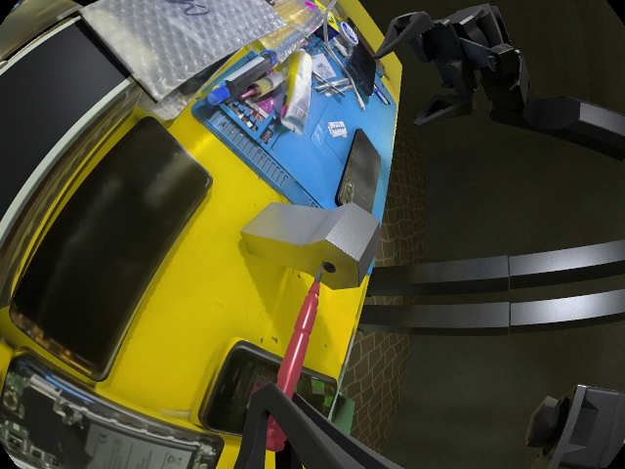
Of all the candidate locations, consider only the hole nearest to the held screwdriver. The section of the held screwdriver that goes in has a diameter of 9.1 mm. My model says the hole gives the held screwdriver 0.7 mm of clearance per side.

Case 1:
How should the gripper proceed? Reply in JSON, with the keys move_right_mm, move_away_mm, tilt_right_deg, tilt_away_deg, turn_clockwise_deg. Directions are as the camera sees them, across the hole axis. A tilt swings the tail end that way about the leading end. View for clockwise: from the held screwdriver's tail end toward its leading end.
{"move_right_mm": 6.1, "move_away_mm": 6.8, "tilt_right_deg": -15, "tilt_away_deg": 2, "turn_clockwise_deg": 0}
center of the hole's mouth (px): [329, 267]
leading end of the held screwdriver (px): [323, 260]
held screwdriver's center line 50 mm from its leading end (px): [303, 327]
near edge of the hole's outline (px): [331, 263]
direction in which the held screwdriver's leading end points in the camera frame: [0.25, -0.70, 0.67]
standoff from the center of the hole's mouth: 2.6 mm
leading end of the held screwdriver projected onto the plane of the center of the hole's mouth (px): [325, 257]
